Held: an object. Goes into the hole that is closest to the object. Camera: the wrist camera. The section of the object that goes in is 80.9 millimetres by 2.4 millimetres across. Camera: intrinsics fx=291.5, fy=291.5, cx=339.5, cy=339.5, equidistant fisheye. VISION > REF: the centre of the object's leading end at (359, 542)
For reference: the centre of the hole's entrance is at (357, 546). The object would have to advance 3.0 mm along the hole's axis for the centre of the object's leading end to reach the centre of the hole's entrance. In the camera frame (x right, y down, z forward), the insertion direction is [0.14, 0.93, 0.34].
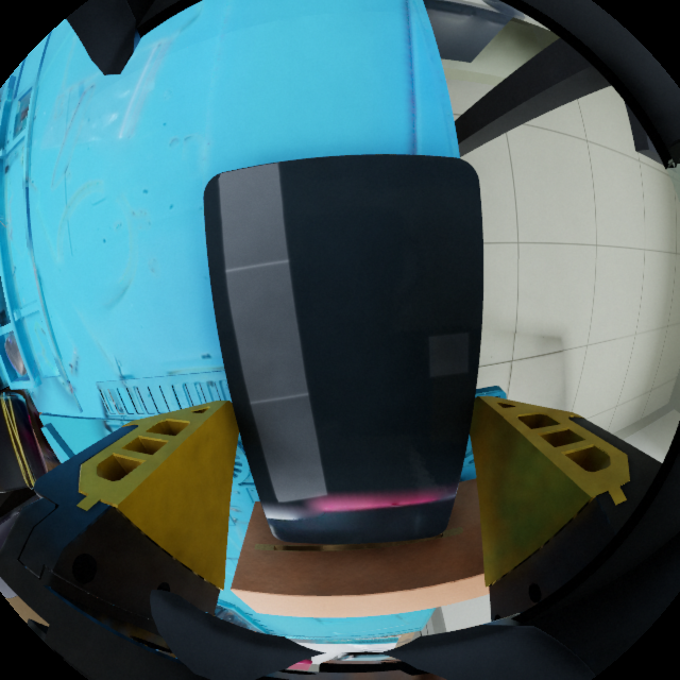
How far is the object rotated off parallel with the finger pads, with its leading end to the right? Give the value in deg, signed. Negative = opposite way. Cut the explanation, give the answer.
2
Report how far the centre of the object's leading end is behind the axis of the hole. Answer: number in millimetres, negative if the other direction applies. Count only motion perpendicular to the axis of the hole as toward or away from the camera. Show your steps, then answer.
Leading end at (359, 542), hole at (357, 546)
Gap along the axis ≈ 3.0 mm
Pushed straight in, it lands at (360, 545)
Its miss has a component of 0.3 px away from the viewer
Scale that way ≈ 1.71 px/mm
Offset = 0.3 / 1.71 = 0.2 mm
Answer: 0.2
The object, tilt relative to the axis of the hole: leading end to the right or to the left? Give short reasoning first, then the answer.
Leading end at (359, 542)
50 mm back along its center line: (356, 467)
If it were straight, that would be at (346, 474)
The difference has a component of 11.6 px to the right
At about 2.81 px/mm, that's 11.6 / 2.81 = 4.1 mm
Its tail end leans asin(4.1 / 50) = 5° that way, so its leading end points to the left
Answer: Left
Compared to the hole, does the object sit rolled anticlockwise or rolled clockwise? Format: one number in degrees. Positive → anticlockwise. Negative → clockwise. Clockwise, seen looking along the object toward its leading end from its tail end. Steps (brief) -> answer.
Across its leading end, its midline runs from (281, 541) to (438, 535)
Matched to the hole, that would run from (281, 541) to (437, 534)
So it's rolled about 1° clockwise
Answer: -1
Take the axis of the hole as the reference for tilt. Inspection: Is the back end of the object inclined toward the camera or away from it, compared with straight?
The back end is inclined 3° away from the camera.
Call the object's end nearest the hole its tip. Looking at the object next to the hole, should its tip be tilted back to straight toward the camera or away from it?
Its tip should be tilted back away from the camera.
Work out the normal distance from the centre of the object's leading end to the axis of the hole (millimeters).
1.6
